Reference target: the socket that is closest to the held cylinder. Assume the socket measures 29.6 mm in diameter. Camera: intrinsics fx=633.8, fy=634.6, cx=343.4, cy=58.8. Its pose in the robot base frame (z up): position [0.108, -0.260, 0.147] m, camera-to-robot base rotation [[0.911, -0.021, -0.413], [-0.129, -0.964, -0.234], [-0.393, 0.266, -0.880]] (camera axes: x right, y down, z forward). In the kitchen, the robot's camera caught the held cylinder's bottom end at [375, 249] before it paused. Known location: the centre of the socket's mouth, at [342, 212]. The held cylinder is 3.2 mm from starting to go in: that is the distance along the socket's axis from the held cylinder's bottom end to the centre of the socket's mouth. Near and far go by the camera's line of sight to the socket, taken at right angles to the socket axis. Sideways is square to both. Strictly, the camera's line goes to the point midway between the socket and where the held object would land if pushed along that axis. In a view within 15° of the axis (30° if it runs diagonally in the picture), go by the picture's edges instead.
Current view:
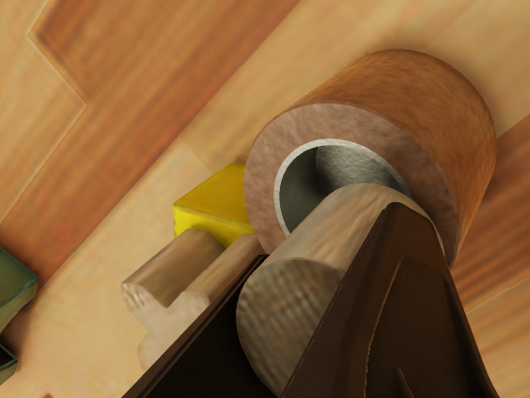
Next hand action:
Tilt the held cylinder's back end 4.2° to the far side, pivoting on its leading end. Move the held cylinder 9.6 mm left. Then slide it straight in.

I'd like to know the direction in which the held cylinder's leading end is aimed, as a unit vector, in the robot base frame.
[-0.04, -0.06, -1.00]

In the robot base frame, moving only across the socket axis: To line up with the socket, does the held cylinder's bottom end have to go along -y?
No
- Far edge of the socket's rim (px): [310, 257]
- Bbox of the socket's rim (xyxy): [279, 144, 411, 276]
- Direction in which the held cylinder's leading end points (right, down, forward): [0.36, -0.20, 0.91]
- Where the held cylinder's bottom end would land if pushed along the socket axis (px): [380, 241]
